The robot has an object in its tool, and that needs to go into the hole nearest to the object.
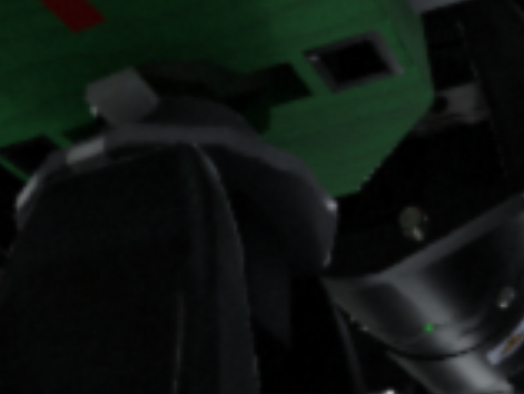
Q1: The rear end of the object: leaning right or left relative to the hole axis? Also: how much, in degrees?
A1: 0 degrees

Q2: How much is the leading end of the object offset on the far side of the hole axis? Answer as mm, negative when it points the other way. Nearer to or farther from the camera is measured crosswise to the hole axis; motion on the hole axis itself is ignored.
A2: 0.3

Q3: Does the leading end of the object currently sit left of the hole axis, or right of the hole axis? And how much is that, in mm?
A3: 0.2 mm left

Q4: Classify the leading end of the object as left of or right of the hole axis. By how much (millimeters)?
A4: 0.2 mm left

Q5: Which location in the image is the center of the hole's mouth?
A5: (182, 113)

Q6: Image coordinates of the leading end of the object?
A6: (179, 146)

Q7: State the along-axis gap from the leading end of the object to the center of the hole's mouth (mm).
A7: 5.3

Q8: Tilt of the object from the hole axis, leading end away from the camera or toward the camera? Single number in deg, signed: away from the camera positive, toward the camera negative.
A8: 8

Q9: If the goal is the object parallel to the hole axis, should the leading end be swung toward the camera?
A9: yes

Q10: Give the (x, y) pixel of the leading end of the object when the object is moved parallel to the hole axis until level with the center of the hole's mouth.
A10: (181, 115)
